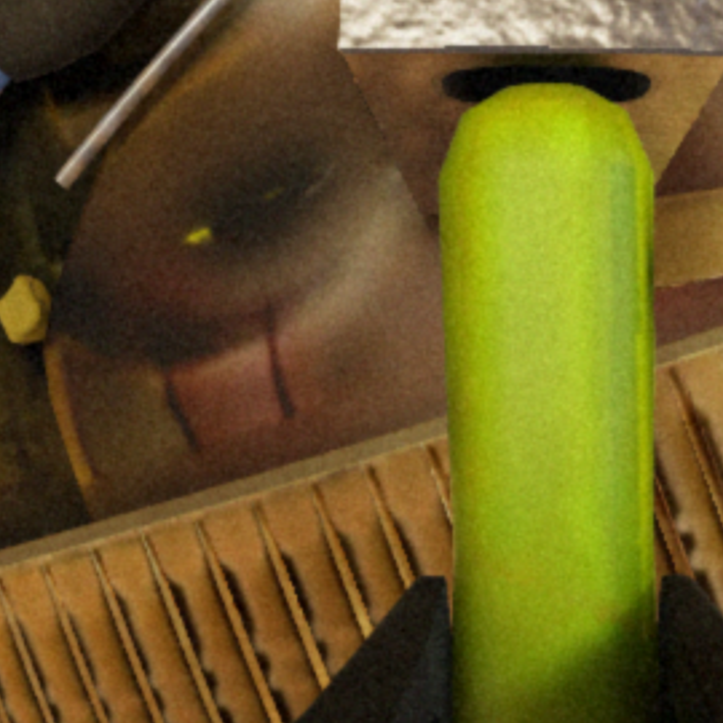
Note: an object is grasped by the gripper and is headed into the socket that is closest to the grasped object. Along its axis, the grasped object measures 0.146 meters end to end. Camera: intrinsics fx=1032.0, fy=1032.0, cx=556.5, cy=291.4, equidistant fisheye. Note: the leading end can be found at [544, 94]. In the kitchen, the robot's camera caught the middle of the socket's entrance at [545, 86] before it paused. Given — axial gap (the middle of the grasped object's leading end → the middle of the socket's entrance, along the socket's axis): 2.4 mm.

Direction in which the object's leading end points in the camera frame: [-0.02, -0.99, 0.13]
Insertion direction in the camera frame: [0.00, -0.99, 0.11]
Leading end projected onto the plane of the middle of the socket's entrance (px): [544, 75]
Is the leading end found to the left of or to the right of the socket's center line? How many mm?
Left, 0.1 mm
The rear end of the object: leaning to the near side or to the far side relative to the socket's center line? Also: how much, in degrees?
Near side, 1 degree
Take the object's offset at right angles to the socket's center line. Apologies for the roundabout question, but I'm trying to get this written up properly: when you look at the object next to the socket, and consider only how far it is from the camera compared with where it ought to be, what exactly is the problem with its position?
It's too close to the camera
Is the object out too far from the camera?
No
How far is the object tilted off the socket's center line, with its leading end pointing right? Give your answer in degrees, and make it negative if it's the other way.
-1
